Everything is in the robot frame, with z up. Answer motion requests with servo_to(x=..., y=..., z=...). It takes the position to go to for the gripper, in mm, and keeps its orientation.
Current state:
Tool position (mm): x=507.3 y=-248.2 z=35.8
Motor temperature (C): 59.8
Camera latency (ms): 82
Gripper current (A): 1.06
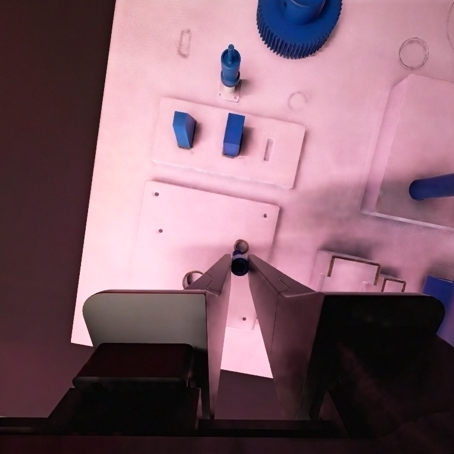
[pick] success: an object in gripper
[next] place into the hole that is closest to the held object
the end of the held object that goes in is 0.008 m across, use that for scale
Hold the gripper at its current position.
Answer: servo_to(x=507.3, y=-248.2, z=35.8)
